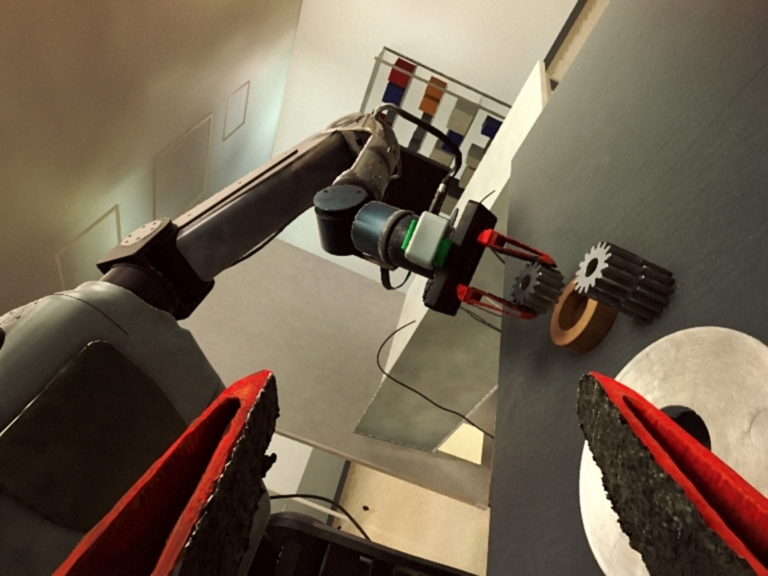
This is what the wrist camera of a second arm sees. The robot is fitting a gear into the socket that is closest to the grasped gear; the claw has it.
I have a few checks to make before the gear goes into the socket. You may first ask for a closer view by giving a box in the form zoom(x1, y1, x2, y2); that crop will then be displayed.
zoom(520, 260, 620, 360)
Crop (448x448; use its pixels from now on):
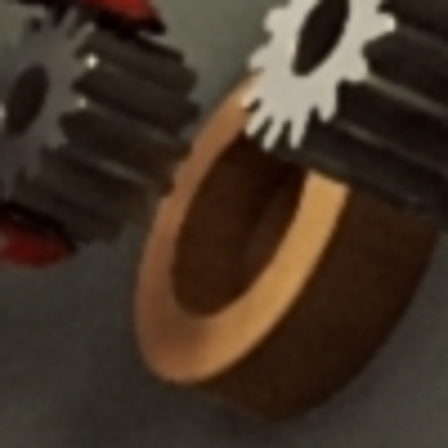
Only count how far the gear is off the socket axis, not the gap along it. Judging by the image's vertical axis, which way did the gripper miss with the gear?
Up
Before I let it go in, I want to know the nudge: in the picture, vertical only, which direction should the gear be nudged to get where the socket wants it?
Down
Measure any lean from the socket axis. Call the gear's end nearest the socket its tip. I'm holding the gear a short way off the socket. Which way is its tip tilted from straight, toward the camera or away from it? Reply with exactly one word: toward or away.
away
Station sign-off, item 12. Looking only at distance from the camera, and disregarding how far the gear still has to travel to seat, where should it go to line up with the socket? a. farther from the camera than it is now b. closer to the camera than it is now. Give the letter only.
b
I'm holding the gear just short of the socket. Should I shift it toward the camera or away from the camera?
I should shift it toward the camera.
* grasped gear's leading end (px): x=129, y=148
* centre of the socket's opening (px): x=237, y=214
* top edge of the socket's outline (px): x=289, y=112
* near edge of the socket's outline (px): x=286, y=236
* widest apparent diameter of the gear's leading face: 213 px
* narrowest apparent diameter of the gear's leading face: 113 px
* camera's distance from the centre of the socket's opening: 44.8 cm
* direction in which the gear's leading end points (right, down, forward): [0.91, 0.37, 0.21]
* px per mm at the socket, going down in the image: 5.1
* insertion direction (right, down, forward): [0.92, 0.40, 0.07]
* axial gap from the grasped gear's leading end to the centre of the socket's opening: 24.4 mm
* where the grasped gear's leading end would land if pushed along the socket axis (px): x=238, y=196
